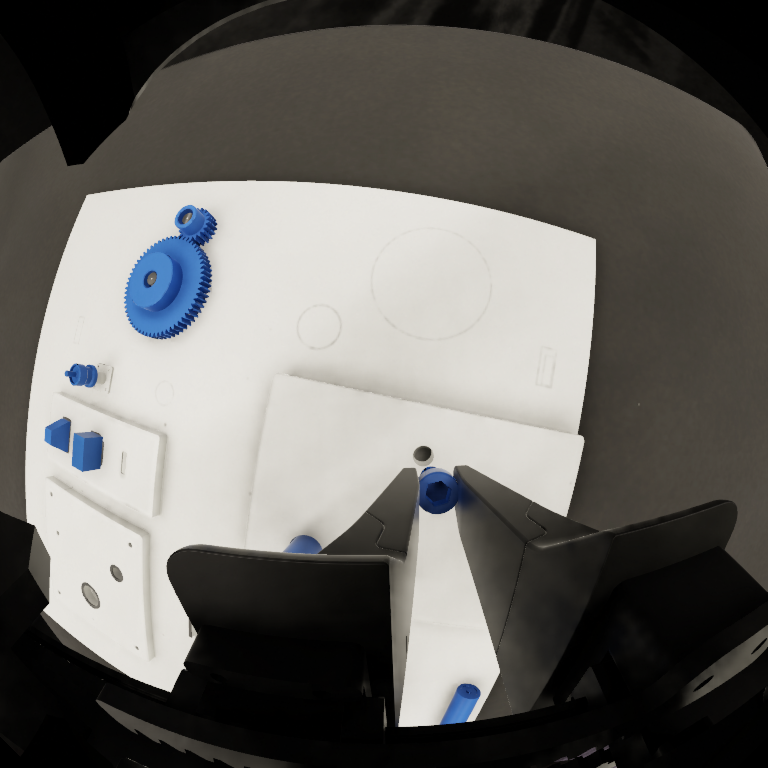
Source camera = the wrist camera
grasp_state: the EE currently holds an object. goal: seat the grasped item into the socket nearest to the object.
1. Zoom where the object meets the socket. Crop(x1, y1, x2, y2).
crop(390, 400, 490, 500)
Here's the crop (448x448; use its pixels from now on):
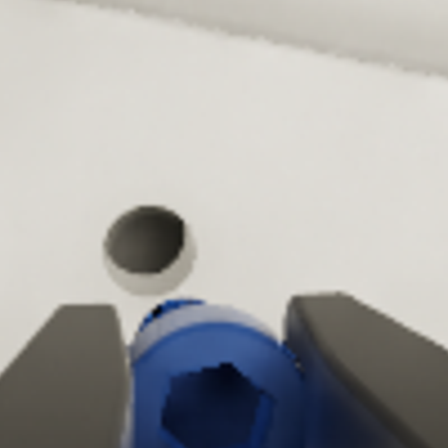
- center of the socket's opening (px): (149, 251)
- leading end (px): (182, 345)
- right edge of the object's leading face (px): (233, 344)
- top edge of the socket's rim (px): (149, 205)
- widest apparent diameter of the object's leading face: 101 px
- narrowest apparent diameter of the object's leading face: 97 px
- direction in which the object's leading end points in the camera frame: [0.06, 0.09, 0.99]
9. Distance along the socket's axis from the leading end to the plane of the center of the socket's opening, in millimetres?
Hard to tell when looking along the axis: roughly 20 to 37 mm. A side view would help.
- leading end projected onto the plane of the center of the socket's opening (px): (165, 292)
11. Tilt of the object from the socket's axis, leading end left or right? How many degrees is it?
left, 1 degree
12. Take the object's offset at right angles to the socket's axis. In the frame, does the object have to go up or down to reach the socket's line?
It has to go up in the frame.
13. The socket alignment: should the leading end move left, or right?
left
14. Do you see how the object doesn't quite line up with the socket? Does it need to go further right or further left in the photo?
It needs to go further left.
